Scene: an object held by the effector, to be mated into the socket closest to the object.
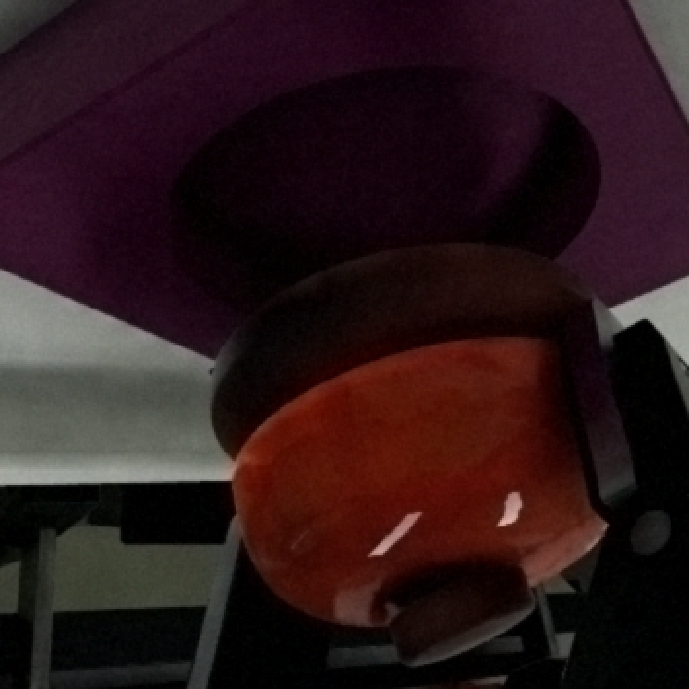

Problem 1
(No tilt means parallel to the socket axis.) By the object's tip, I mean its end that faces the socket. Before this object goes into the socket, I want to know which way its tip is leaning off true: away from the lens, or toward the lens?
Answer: Away from the lens
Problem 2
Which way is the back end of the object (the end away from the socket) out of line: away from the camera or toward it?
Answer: Toward it
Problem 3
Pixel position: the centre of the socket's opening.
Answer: (390, 224)
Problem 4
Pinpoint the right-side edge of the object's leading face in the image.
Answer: (603, 334)
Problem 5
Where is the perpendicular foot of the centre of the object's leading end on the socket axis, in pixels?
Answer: (407, 320)
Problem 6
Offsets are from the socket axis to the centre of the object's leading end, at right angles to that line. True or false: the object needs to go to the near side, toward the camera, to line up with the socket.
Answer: True
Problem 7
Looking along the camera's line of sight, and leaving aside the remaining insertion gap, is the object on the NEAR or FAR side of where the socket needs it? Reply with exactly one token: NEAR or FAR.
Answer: FAR
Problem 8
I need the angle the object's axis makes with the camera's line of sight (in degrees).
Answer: 58.4 degrees
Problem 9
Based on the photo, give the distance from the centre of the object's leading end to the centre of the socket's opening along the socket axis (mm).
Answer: 19.2 mm
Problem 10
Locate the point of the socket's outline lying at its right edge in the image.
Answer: (599, 188)
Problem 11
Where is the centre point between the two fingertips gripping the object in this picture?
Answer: (428, 407)
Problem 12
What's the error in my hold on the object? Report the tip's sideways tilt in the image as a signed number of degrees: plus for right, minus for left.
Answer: -1.5°
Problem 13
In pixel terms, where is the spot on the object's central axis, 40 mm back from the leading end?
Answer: (460, 597)
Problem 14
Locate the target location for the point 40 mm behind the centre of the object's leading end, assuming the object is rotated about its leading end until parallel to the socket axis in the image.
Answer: (454, 606)
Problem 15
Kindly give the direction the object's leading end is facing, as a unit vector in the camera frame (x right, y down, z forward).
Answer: [-0.19, -0.74, 0.65]
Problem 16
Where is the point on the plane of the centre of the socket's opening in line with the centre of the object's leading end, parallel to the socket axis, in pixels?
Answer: (398, 283)
